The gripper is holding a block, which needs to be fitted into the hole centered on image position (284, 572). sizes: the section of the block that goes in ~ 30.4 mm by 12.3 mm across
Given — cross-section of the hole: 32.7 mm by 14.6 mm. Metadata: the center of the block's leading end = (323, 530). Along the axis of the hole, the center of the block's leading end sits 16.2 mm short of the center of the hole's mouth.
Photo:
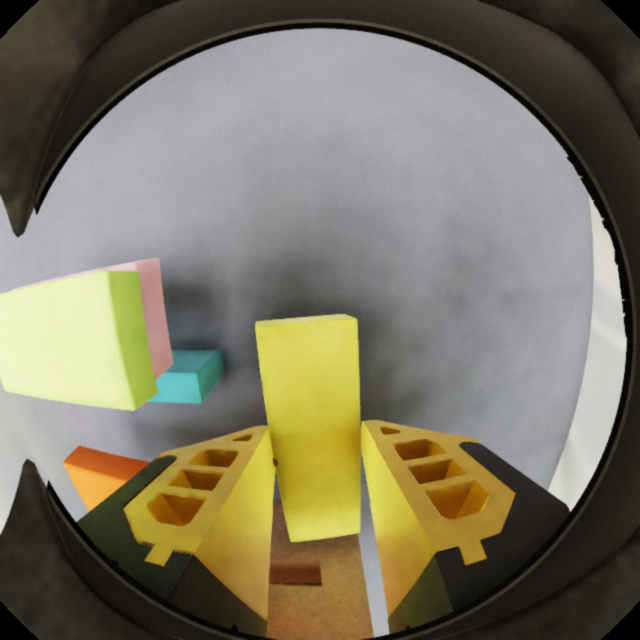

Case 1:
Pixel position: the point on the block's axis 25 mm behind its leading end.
(319, 492)
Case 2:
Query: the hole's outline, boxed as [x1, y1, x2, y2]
[248, 558, 321, 585]
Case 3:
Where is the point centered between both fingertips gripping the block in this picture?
(315, 435)
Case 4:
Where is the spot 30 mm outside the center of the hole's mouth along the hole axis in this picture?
(274, 537)
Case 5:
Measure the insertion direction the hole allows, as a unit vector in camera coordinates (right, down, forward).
[0.05, 0.98, 0.21]
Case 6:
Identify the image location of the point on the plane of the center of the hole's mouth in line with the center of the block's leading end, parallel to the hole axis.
(324, 549)
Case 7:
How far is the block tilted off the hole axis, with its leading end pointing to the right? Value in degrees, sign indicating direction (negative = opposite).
0
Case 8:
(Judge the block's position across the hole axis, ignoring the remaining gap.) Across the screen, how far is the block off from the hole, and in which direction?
19.8 mm to the right
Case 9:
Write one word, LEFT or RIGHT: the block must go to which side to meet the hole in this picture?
LEFT
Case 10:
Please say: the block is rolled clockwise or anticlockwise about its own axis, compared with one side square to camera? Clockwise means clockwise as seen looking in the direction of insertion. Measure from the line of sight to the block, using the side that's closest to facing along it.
Anticlockwise
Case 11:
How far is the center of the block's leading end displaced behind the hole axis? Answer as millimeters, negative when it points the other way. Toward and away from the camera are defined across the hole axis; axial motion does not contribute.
10.6
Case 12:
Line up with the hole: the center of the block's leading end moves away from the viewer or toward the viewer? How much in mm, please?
Toward, 10.6 mm
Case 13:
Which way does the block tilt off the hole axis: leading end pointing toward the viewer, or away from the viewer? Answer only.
Toward
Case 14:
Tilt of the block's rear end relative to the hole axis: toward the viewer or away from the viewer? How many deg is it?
Away, 3°
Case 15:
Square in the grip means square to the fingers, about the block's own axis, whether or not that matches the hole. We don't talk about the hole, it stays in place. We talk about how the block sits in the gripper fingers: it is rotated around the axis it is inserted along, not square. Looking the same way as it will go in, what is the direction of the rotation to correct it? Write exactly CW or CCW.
CW
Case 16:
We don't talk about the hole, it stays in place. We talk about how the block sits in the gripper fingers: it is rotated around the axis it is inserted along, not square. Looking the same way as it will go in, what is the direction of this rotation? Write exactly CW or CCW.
CCW
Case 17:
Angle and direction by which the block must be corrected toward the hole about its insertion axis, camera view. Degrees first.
9° clockwise
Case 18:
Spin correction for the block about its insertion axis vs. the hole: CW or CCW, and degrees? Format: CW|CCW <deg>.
CW 9
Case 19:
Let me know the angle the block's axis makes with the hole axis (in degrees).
3°
